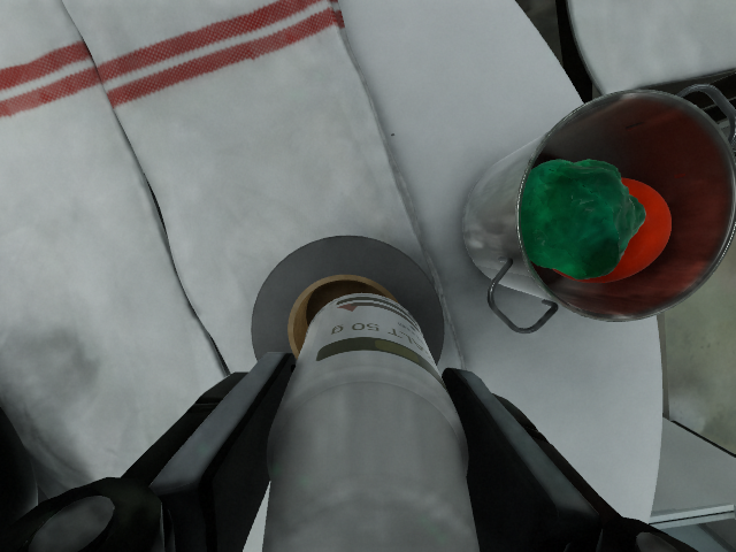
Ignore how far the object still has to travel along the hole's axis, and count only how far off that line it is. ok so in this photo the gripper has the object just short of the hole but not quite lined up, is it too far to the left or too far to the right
too far to the right
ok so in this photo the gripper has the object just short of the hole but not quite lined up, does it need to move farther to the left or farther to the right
farther to the left
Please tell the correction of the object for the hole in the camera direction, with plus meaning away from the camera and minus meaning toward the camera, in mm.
+1.0 mm
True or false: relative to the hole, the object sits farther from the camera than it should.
False
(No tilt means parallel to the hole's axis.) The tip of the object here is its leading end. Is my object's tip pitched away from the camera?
No.
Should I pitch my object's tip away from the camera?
Yes.
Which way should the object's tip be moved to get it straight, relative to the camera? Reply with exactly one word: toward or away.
away
